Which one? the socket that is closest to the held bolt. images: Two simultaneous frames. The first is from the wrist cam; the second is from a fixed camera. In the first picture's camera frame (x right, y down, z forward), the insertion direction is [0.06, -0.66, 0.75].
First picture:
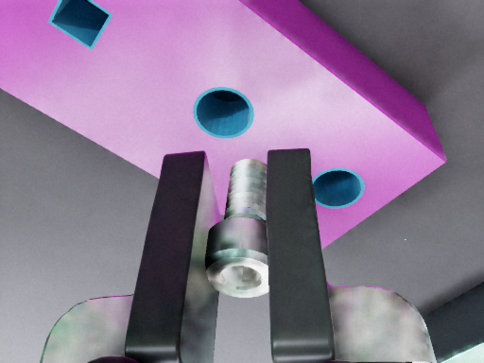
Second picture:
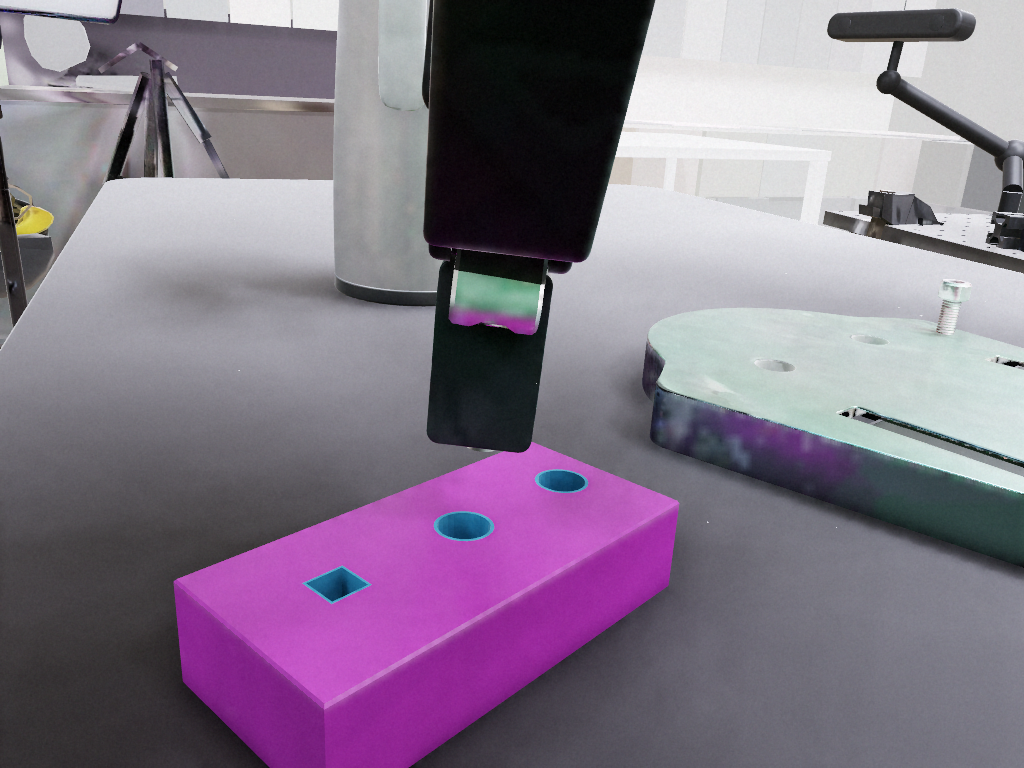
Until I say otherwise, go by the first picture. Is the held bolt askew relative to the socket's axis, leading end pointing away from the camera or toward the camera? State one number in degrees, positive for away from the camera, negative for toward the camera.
-4

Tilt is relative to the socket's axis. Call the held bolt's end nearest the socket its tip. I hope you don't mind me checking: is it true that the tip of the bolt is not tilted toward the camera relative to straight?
No

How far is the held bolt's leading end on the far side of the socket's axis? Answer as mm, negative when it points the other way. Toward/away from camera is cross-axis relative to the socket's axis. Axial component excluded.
1.6

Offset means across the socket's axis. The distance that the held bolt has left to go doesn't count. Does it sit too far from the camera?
Yes.
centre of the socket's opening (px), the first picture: (223, 113)
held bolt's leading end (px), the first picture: (250, 174)
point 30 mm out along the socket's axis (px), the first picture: (206, 213)
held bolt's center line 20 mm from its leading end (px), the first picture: (242, 259)
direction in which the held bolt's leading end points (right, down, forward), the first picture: [0.08, -0.71, 0.70]
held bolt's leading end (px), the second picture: (481, 444)
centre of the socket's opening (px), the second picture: (464, 525)
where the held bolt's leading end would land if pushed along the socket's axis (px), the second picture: (478, 512)
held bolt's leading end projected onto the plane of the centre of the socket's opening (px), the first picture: (254, 124)

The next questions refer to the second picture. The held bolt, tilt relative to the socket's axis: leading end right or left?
left

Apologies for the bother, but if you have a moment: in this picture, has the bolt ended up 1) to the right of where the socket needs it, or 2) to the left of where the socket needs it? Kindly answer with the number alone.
1

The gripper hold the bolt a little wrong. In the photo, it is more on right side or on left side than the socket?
Right side
